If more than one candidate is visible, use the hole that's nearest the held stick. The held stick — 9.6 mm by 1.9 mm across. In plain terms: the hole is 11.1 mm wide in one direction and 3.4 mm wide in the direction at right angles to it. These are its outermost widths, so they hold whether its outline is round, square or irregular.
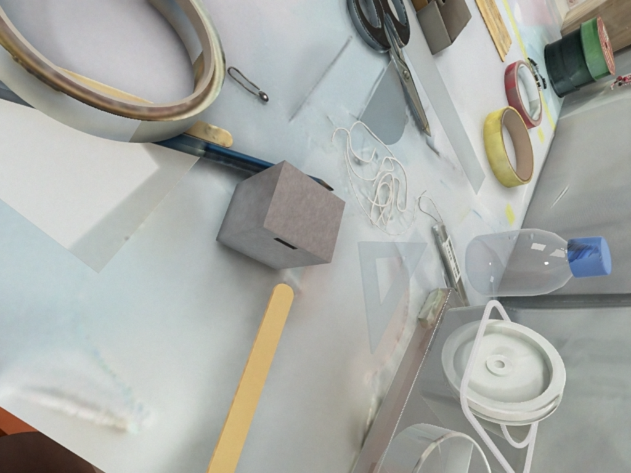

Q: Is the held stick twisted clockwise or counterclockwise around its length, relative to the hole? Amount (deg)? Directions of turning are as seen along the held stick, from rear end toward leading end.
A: 3 deg counterclockwise
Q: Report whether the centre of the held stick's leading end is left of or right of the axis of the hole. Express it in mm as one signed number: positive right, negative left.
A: 5
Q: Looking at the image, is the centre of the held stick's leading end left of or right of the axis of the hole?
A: Right
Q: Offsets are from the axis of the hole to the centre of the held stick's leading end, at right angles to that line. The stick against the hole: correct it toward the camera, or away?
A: toward the camera
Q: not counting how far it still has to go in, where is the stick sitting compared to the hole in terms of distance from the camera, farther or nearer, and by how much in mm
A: farther, 7 mm
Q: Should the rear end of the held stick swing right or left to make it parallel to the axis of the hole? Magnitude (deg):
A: 4 deg right
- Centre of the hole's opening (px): (285, 243)
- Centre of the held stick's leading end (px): (286, 285)
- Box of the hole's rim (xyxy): [272, 237, 298, 249]
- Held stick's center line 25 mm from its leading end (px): (265, 344)
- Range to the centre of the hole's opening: 15.2 cm
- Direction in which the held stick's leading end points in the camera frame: [0.29, -0.87, 0.40]
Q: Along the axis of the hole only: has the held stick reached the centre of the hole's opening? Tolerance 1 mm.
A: No
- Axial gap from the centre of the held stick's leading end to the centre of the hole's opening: 15 mm
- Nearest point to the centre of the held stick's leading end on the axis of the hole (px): (275, 278)
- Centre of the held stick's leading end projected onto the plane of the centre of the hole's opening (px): (295, 252)
